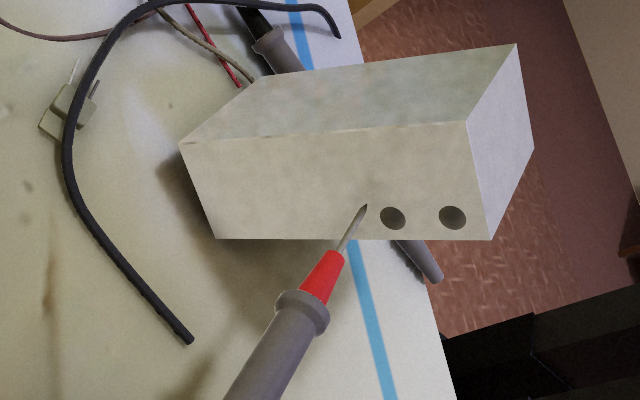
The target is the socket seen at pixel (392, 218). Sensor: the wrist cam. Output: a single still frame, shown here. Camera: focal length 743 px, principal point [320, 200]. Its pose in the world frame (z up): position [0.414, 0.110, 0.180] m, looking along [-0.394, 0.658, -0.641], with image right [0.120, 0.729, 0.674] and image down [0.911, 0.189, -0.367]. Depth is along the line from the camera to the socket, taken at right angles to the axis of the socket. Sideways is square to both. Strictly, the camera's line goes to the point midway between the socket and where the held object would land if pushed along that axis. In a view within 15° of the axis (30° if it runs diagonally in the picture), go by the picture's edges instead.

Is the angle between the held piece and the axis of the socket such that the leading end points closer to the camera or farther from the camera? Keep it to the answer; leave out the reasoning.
Closer
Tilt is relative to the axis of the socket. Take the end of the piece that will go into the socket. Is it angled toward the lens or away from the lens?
Toward the lens
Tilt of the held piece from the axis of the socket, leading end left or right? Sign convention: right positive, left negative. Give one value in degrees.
-4
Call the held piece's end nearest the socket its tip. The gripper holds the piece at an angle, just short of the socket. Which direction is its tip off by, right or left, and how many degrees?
Left, 4 degrees
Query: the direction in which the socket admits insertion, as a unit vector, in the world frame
[-0.71, 0.71, 0.00]
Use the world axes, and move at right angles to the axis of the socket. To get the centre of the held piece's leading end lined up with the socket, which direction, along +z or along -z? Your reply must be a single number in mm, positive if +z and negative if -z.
3.7
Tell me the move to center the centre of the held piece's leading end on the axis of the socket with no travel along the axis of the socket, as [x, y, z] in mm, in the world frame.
[5.1, 5.1, 3.7]
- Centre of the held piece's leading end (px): [367, 203]
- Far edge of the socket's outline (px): [386, 227]
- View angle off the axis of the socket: 40°
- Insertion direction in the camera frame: [0.43, -0.51, 0.74]
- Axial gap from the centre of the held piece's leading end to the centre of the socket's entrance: 0.1 mm
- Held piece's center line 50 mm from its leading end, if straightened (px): [282, 318]
